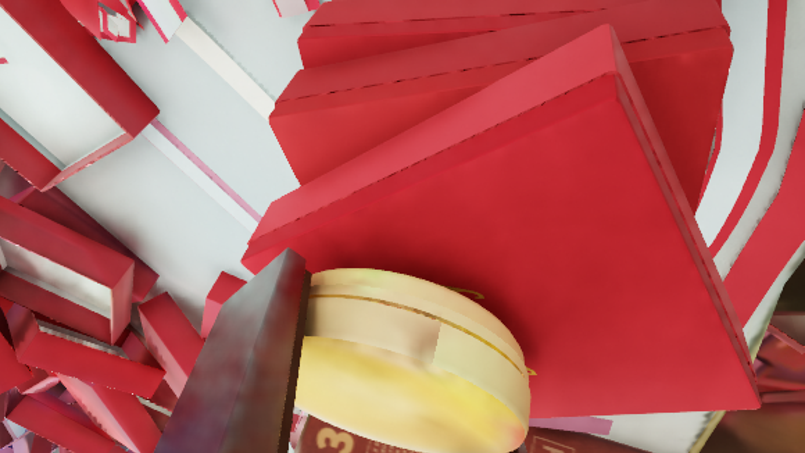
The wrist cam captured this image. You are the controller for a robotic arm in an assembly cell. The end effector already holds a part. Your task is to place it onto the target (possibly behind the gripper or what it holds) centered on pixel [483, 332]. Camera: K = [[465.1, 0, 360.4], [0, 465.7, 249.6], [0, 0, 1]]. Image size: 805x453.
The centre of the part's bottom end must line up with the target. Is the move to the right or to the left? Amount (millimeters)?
Right, 19.3 mm
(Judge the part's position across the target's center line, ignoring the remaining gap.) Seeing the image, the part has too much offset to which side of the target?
The left
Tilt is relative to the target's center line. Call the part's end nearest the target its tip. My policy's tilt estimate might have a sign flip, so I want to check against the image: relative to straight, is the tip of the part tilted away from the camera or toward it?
The tip is tilted toward the camera.
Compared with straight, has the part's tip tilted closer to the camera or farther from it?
Closer to the camera.
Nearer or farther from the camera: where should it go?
farther
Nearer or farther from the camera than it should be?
nearer
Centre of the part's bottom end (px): (397, 337)
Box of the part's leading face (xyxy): [286, 265, 524, 389]
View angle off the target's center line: 57 degrees
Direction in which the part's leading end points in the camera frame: [0.28, -0.78, 0.56]
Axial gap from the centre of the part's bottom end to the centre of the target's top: 7.3 mm
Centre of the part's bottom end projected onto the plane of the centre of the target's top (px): (404, 311)
